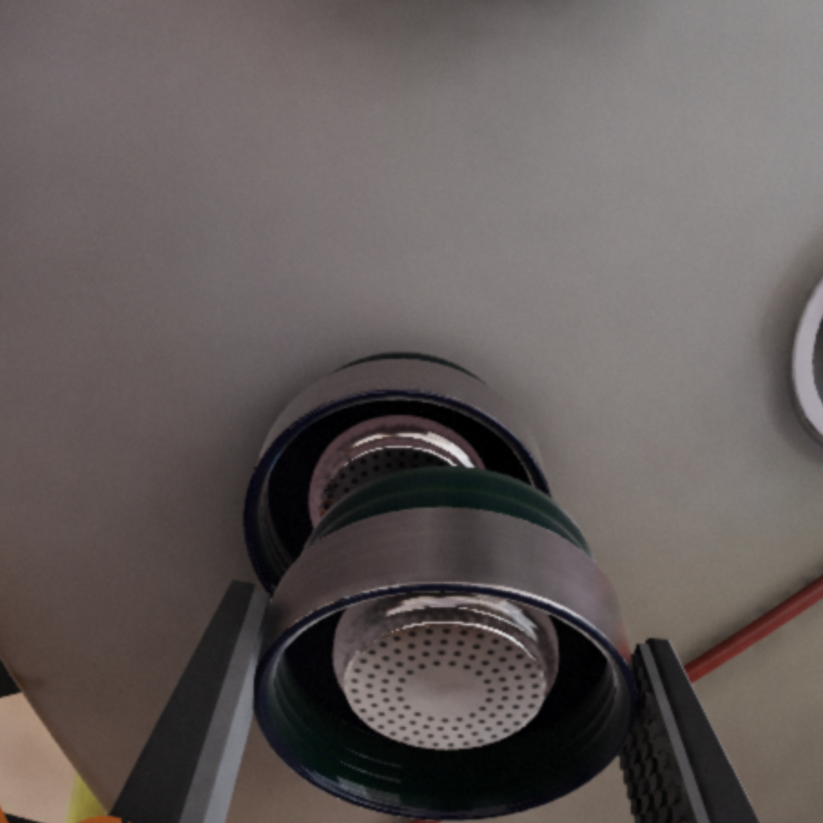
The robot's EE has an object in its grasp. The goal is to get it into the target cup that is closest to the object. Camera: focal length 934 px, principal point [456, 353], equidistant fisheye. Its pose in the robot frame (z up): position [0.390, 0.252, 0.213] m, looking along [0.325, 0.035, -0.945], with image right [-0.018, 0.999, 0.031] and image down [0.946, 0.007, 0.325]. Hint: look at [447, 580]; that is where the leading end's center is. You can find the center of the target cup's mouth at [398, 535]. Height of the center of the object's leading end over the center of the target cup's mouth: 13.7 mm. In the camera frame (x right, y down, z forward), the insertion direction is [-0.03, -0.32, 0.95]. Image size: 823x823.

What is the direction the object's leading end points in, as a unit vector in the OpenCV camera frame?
[0.01, -0.49, 0.87]
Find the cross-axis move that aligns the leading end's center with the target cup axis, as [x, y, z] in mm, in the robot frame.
[-2.6, -10.4, 0.0]
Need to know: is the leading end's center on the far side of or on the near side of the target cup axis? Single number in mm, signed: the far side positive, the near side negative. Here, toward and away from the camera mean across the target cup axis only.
2.6
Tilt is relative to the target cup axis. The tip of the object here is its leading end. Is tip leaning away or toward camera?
toward
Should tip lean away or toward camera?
away
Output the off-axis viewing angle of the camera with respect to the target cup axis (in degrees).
30
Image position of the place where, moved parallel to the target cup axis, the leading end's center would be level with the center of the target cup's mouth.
[446, 546]
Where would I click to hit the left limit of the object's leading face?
[304, 574]
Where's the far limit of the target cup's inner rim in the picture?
[400, 654]
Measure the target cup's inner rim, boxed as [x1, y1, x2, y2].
[250, 397, 546, 653]
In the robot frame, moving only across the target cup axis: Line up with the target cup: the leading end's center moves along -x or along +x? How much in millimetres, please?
2.6 mm -x
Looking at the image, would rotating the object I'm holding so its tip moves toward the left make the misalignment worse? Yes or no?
No
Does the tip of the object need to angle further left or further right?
Further left
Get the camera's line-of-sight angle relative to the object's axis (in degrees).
43
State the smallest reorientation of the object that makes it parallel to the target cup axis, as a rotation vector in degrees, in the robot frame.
[-2, -11, 0]
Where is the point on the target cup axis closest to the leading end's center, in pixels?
[396, 569]
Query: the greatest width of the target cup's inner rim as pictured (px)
296
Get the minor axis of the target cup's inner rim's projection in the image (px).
254
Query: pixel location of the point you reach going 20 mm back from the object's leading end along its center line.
[445, 651]
